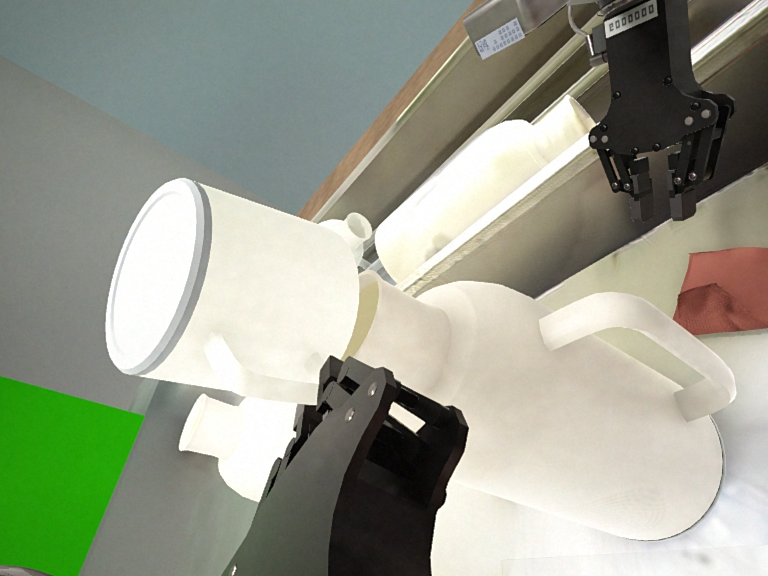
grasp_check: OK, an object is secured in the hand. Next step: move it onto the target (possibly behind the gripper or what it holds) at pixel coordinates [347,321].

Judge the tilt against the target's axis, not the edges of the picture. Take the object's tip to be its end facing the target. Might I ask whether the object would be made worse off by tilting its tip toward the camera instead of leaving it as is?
No

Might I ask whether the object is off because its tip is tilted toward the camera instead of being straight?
No

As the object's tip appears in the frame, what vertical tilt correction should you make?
Tip tilted down

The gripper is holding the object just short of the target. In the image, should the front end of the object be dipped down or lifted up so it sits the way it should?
down

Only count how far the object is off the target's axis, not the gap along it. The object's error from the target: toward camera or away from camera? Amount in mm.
Away from camera, 2.5 mm.

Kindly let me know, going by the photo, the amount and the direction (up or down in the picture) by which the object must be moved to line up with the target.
Up, 5.6 mm

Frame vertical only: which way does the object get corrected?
Toward the top
